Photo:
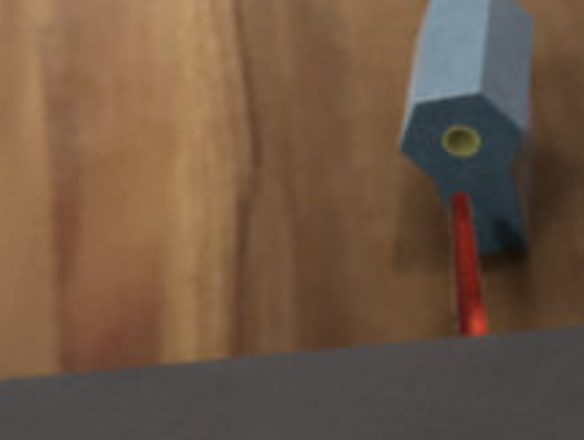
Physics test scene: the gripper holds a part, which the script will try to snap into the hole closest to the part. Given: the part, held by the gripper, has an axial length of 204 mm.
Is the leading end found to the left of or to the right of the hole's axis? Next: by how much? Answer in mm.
right, 0.7 mm
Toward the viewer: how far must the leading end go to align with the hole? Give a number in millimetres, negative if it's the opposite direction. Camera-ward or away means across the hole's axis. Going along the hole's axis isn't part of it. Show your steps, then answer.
Leading end at (459, 196), hole at (461, 141)
Gap along the axis ≈ 9.9 mm
Pushed straight in, it lands at (463, 158)
Its miss has a component of 17.0 px away from the viewer
Scale that way ≈ 4.7 px/mm
Offset = 17.0 / 4.7 = 3.6 mm
Answer: 3.6
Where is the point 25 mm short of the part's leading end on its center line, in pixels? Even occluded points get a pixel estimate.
(467, 305)
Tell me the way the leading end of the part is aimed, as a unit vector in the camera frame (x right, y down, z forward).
[-0.08, -0.61, 0.79]
